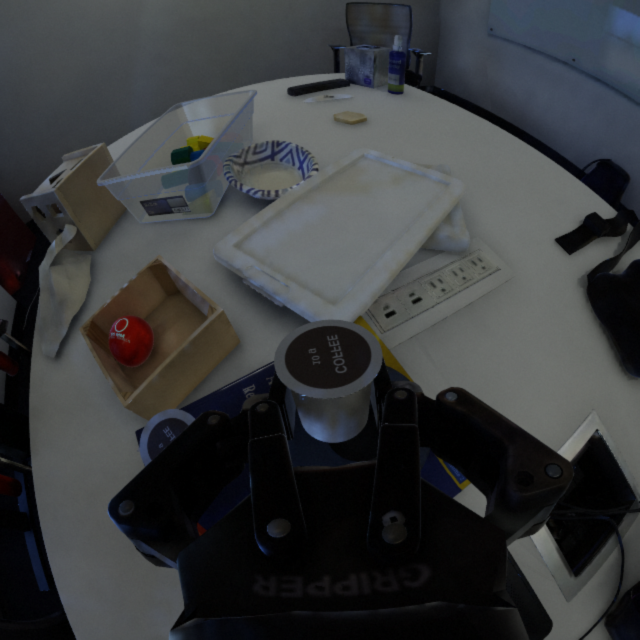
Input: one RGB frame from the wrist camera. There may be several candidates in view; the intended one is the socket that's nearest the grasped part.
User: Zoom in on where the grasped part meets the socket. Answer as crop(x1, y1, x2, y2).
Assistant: crop(210, 310, 420, 520)
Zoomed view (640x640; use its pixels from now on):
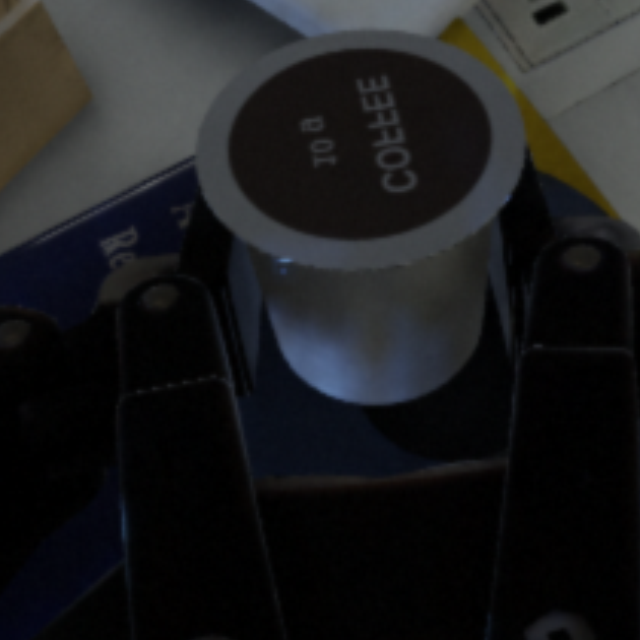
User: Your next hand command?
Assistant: Tilt the grasped part's rear end 2° to the right and 19° toward the bottom of the picture, pivoting on its bottom. Move the grasped part 16 mm to the right. Then slide it straight in.
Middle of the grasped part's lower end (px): (378, 316)
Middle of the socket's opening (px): (453, 360)
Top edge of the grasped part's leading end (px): (379, 235)
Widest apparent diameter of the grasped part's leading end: 207 px
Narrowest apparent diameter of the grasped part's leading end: 170 px
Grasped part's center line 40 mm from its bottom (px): (362, 167)
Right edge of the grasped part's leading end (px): (483, 310)
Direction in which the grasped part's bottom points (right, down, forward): [0.09, 0.77, 0.63]
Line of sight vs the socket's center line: 13°
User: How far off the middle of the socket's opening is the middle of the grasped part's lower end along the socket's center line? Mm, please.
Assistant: Can't tell exactly when looking along the axis: probably 34 to 56 mm. A side view would settle it.
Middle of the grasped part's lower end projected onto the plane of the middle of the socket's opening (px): (381, 361)
